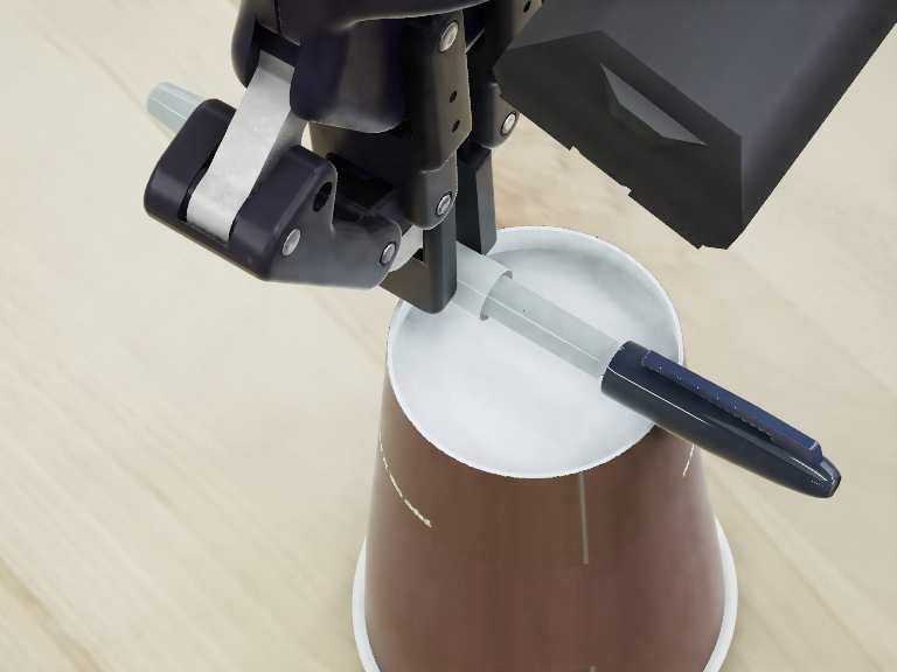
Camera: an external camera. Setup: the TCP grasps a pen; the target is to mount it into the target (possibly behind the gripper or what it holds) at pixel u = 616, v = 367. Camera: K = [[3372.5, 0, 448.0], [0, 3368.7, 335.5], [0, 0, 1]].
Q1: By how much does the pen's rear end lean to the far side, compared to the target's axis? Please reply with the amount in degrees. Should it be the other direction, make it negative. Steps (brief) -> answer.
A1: Leading end at (606, 360)
50 mm back along its center line: (401, 240)
If it were straight, that would be at (402, 248)
The difference has a component of 4.4 px to the near side
At about 1.72 px/mm, that's 4.4 / 1.72 = 2.6 mm
Its rear end leans asin(2.6 / 50) = 3° that way, so its leading end points to the far side
Answer: -3

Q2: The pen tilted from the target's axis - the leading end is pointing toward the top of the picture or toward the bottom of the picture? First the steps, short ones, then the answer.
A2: Leading end at (606, 360)
50 mm back along its center line: (401, 240)
If it were straight, that would be at (402, 248)
The difference has a component of 6.8 px toward the top of the picture
At about 4.87 px/mm, that's 6.8 / 4.87 = 1.4 mm
Its rear end leans asin(1.4 / 50) = 2° that way, so its leading end points toward the bottom of the picture
Answer: down

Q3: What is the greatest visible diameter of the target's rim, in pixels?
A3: 51 px

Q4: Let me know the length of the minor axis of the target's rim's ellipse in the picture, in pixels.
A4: 15 px

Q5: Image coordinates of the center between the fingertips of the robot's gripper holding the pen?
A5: (427, 257)

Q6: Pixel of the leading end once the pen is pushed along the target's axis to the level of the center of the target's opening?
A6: (619, 366)

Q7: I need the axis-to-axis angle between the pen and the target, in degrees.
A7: 3°
